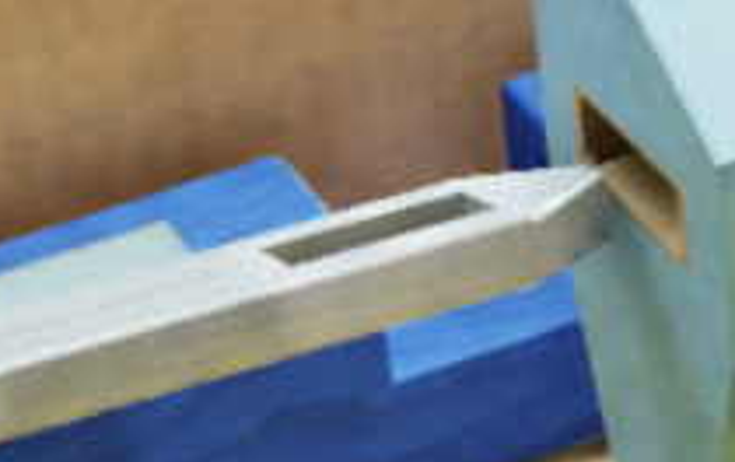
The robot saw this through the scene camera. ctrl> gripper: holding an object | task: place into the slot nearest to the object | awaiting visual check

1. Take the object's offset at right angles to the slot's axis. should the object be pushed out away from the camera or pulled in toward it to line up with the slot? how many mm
pulled in toward the camera, 7 mm

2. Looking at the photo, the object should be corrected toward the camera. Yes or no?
Yes

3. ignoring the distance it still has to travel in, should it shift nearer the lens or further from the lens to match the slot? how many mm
nearer the lens, 7 mm

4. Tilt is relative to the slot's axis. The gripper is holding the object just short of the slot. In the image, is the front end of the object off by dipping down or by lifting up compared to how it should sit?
down

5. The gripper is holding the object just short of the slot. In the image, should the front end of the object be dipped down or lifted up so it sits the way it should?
up

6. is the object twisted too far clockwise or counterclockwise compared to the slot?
counterclockwise

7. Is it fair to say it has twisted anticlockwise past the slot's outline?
Yes

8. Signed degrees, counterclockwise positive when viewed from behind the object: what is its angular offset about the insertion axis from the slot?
+17.0

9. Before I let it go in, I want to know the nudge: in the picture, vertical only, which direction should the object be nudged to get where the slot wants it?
Up

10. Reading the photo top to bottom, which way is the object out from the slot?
Toward the bottom

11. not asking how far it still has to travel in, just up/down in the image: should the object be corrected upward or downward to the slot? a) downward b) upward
b
